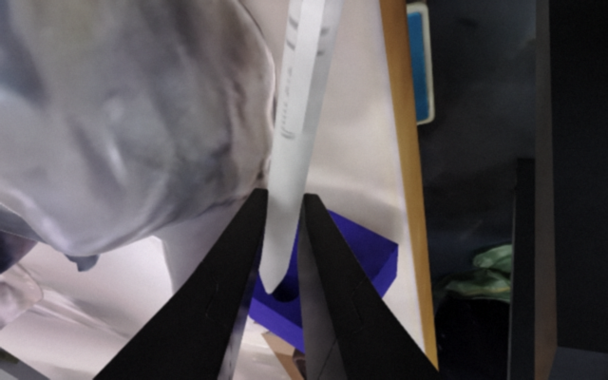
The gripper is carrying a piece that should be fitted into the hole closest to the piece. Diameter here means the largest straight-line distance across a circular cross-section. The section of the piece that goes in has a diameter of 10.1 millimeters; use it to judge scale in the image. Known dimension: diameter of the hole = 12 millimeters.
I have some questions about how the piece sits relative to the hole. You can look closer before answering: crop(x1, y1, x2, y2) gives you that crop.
crop(200, 240, 340, 380)
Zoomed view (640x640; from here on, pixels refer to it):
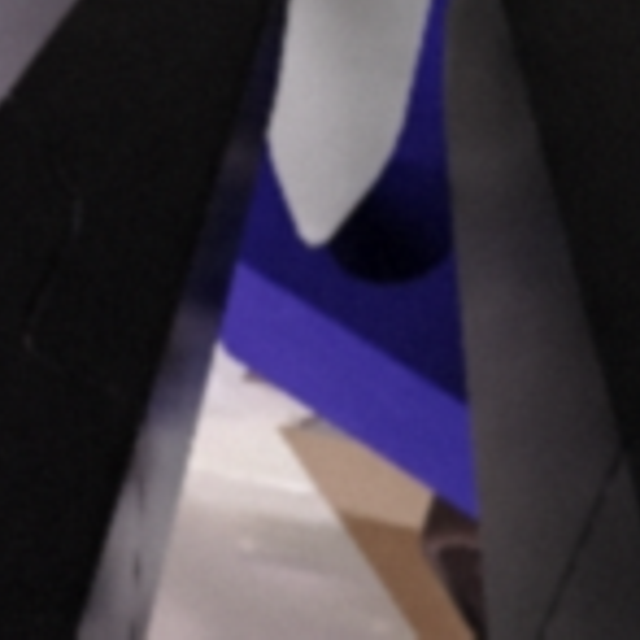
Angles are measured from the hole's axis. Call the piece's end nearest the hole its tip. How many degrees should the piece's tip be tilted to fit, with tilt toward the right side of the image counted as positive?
13°
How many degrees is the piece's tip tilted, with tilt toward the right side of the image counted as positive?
-13°
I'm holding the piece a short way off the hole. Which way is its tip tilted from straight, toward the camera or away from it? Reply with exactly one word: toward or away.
away
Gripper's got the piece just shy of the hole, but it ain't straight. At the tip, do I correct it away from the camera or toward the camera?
Toward
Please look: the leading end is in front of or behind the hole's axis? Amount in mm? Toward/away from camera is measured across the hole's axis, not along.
in front, 4.8 mm
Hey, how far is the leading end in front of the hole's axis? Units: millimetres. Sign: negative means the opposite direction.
4.8
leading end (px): (312, 246)
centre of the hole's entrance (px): (392, 220)
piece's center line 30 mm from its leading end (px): (344, 53)
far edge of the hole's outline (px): (373, 162)
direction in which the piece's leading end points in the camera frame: [-0.13, 0.62, 0.78]
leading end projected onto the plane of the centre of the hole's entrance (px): (328, 293)
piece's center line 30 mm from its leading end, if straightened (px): (245, 44)
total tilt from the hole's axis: 14 deg
